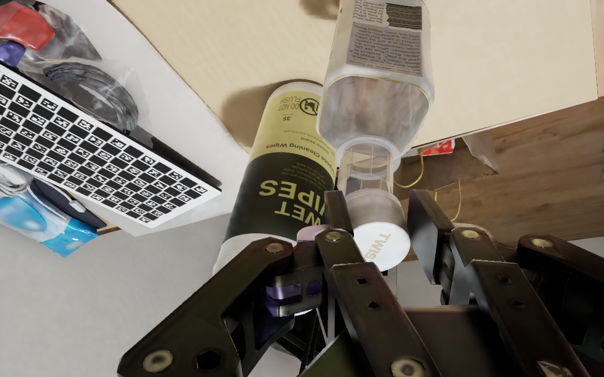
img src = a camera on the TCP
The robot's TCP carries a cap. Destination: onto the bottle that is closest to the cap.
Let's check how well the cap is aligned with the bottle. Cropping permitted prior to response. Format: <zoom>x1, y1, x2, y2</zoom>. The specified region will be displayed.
<zoom>320, 140, 460, 280</zoom>
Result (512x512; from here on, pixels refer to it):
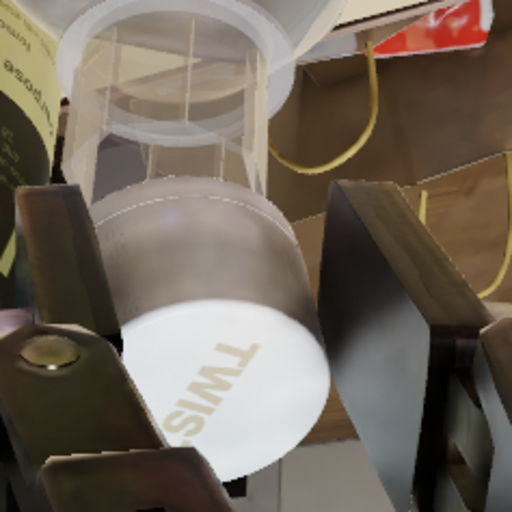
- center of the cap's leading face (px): (170, 278)
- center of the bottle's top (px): (164, 185)
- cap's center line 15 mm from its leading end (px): (191, 359)
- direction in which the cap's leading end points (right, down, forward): [-0.04, -0.57, 0.82]
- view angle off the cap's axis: 40°
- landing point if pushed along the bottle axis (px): (177, 189)
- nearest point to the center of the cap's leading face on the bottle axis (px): (156, 274)
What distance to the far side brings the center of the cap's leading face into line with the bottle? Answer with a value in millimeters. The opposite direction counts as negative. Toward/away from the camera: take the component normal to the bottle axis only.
-0.7
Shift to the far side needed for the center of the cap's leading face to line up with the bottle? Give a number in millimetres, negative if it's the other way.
-0.7
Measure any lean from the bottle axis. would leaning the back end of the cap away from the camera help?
yes
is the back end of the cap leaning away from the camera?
no
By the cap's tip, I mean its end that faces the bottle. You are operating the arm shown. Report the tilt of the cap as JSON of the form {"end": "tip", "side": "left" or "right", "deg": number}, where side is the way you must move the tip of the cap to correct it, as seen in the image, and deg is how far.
{"end": "tip", "side": "right", "deg": 12}
